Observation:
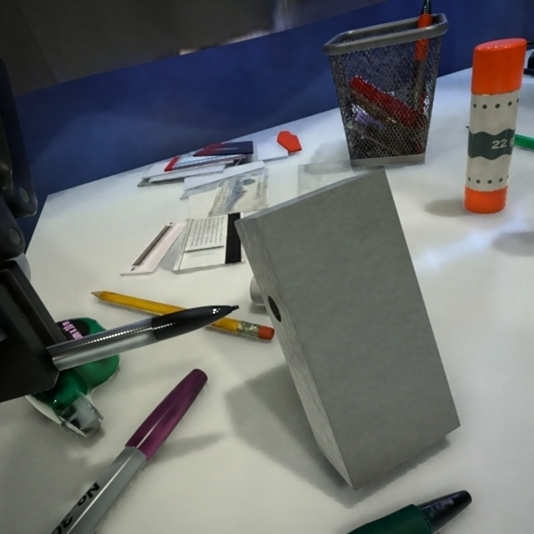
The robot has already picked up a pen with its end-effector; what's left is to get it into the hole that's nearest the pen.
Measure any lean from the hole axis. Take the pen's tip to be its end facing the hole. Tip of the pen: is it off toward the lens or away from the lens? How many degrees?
Toward the lens, 12°
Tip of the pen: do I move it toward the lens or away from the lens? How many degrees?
Away from the lens, 12°
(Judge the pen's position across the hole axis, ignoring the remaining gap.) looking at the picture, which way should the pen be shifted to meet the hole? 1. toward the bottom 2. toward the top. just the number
1
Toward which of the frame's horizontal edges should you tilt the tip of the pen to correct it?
Toward the top edge
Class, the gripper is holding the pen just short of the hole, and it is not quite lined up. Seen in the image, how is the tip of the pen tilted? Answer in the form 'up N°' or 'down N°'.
down 9°
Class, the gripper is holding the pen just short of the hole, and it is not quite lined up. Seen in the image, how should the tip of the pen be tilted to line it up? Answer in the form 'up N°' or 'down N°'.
up 9°
